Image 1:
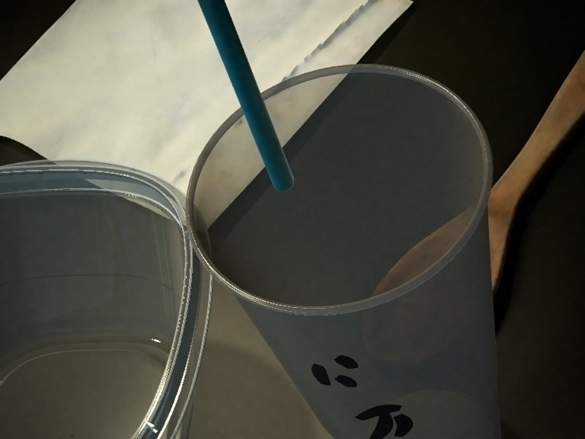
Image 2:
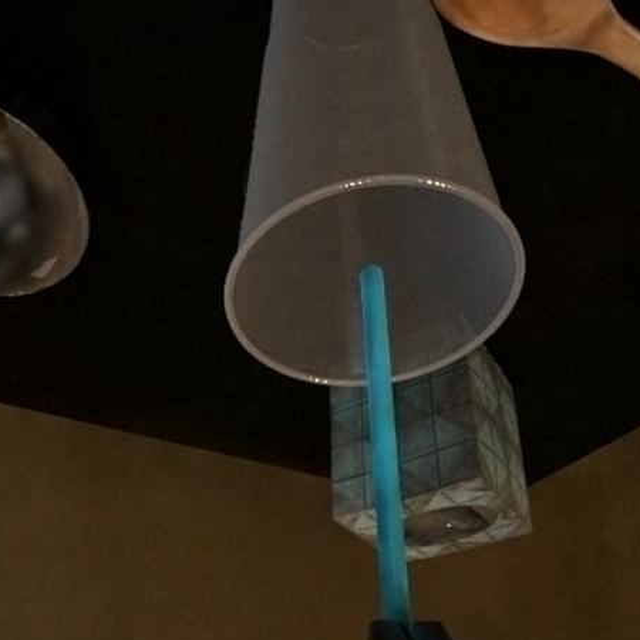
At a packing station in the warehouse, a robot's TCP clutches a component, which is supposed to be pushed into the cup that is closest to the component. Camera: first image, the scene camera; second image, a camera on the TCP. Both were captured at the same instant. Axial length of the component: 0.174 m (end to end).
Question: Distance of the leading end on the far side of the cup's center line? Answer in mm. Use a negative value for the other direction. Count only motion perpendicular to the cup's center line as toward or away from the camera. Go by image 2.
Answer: -16

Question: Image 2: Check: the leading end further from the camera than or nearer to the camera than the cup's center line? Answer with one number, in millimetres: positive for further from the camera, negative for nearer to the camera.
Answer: -16

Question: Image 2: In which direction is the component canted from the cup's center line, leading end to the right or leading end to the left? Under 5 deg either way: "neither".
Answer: neither
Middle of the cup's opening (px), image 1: (335,180)
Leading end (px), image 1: (284,184)
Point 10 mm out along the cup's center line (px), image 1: (328,160)
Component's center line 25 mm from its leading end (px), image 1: (264,133)
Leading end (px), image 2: (371,271)
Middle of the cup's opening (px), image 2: (370,302)
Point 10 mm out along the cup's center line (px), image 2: (372,327)
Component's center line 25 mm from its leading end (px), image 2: (375,336)
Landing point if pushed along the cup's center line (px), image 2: (370,268)
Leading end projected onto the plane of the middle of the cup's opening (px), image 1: (285,186)

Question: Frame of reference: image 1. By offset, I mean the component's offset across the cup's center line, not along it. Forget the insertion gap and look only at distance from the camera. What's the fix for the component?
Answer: Move it toward the camera.

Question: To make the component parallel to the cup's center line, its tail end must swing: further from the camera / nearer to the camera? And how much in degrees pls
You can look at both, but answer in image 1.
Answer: 0.2 deg further
